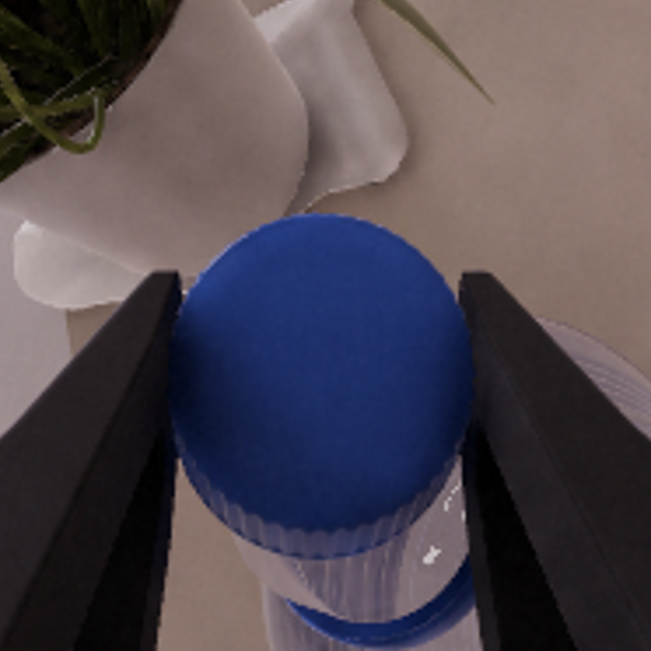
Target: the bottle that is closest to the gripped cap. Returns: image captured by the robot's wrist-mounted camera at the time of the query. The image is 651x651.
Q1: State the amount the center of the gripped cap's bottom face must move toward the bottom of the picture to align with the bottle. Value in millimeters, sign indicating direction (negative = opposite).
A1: 4.5

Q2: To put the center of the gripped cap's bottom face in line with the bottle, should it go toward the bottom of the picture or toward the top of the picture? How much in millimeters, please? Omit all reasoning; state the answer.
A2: 4.5 mm down

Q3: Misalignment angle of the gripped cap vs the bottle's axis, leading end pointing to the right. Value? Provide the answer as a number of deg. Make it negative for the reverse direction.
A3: -26

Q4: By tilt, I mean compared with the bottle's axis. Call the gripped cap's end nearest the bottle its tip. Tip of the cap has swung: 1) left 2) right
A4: 1

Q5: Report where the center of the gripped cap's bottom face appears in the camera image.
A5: (318,393)

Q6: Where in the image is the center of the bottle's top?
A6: (332,464)

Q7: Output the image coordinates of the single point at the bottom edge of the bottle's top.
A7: (332,608)

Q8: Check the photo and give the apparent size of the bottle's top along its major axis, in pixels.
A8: 270

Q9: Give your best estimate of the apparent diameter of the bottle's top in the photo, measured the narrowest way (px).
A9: 220

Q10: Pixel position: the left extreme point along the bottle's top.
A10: (223,477)

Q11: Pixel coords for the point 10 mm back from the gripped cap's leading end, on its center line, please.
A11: (321,364)

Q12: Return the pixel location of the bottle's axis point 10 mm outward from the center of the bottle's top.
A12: (290,440)

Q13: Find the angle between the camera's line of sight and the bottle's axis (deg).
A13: 28

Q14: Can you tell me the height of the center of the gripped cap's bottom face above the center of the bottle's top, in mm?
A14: 8.6

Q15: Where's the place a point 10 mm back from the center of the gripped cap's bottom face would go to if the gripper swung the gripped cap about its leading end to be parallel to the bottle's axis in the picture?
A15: (274,363)

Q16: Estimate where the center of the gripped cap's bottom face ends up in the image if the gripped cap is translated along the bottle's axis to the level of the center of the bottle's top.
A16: (352,416)
